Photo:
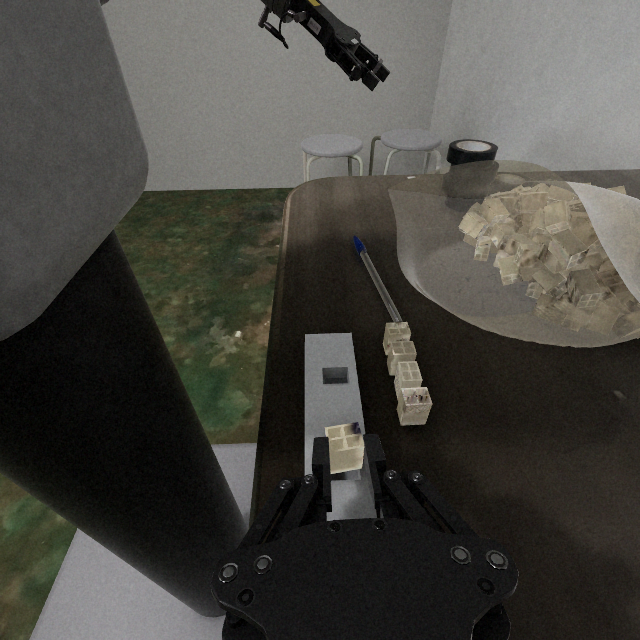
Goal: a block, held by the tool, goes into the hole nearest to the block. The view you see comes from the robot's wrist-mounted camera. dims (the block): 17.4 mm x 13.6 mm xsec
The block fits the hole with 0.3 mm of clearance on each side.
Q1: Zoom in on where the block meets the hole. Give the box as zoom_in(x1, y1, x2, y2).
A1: zoom_in(280, 380, 380, 480)
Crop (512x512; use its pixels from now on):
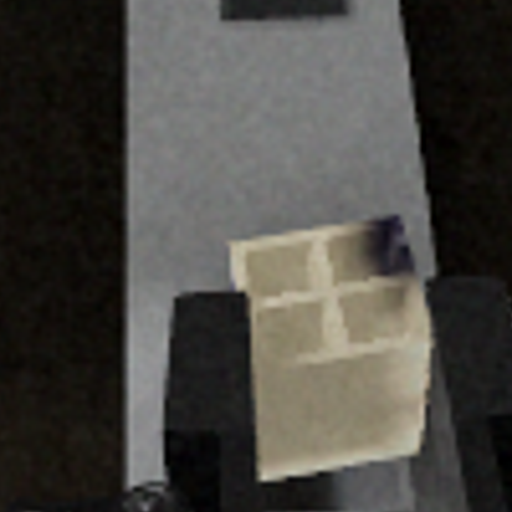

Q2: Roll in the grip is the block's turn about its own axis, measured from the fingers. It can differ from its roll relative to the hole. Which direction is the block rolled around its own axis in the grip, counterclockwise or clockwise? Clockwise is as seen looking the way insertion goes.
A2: Counterclockwise

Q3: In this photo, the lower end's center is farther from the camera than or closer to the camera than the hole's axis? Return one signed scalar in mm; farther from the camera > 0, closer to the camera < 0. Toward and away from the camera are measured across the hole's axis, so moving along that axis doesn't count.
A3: 2

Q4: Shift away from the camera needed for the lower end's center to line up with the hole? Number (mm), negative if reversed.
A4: -2

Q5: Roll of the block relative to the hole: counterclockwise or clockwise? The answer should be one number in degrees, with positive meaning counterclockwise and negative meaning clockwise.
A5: 8

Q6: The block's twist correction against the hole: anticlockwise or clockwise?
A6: The twist correction is clockwise.

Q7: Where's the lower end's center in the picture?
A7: [324, 404]

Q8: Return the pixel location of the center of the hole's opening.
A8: [323, 446]

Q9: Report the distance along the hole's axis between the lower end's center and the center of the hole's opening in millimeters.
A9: 6 mm

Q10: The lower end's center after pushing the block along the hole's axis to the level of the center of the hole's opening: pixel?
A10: [323, 432]
